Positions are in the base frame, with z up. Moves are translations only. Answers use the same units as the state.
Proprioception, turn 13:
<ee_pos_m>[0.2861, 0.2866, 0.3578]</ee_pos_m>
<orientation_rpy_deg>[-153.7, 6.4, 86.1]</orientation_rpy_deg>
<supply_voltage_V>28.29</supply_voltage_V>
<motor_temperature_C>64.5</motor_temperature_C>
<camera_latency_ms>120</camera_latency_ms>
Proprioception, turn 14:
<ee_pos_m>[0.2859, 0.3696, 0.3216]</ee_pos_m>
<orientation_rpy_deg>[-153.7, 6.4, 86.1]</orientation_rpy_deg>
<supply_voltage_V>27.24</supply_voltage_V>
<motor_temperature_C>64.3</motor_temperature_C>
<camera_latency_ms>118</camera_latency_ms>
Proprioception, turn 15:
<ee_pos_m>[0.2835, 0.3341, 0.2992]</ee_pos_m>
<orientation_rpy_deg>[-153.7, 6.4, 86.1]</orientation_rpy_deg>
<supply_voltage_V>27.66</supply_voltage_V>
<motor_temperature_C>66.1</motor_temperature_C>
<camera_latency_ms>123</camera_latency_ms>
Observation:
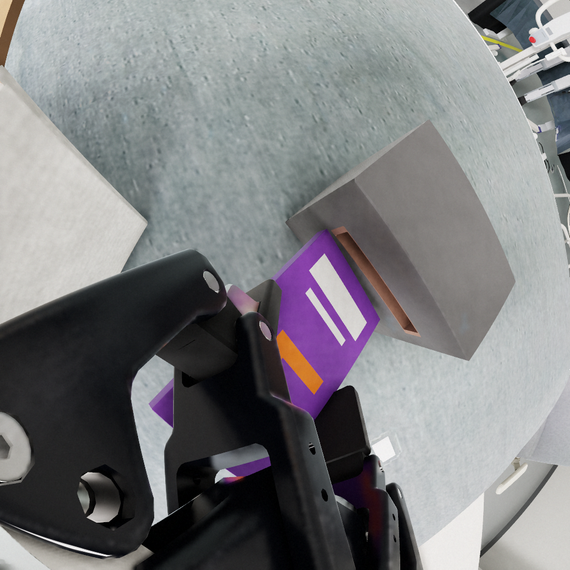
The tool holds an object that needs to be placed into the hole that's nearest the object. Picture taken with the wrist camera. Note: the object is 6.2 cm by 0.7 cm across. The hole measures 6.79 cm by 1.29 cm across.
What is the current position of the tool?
[0.2835, 0.3341, 0.2992]
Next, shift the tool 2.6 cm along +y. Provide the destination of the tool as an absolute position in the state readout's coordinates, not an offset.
[0.2835, 0.3601, 0.2992]
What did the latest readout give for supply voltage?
27.66 V
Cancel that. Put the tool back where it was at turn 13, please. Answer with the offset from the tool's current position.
[0.0026, -0.0475, 0.0586]
